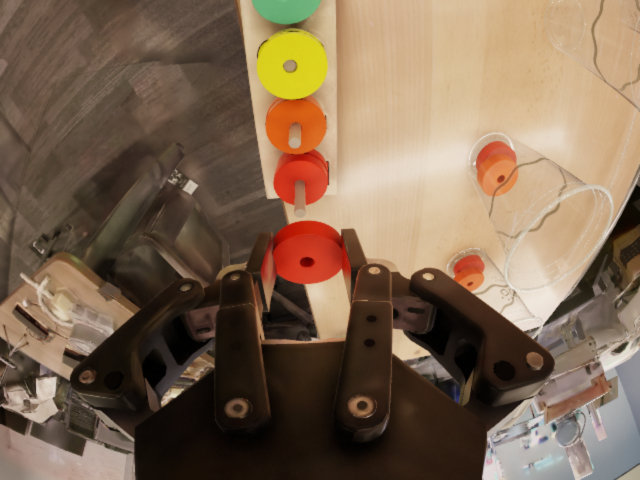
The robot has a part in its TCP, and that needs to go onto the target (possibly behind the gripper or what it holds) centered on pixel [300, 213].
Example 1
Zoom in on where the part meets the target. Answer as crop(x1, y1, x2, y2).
crop(250, 170, 370, 290)
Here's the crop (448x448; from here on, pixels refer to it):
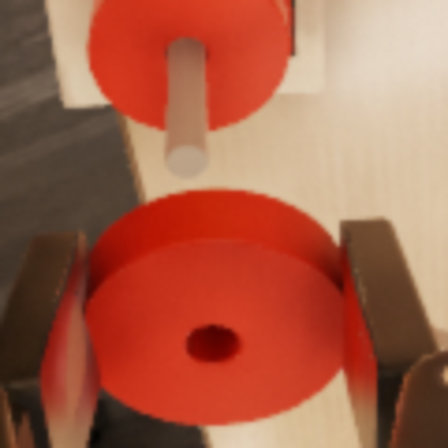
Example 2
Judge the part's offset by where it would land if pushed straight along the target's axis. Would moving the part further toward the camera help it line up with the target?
No
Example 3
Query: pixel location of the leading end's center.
x=214, y=287
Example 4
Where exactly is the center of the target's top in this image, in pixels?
x=186, y=163
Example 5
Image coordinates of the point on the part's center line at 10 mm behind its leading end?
x=216, y=341
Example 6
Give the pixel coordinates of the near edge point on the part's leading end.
x=212, y=185
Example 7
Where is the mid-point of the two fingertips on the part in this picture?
x=213, y=287
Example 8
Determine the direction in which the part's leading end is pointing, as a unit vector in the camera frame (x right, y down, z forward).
[-0.05, -0.69, 0.72]
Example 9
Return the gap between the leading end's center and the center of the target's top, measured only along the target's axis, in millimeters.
29.6 mm
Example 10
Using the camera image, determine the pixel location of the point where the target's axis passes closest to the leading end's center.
x=189, y=296
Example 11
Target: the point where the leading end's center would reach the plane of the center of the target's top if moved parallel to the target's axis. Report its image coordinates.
x=209, y=155
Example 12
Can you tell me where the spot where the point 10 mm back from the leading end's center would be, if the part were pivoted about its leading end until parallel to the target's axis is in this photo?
x=217, y=341
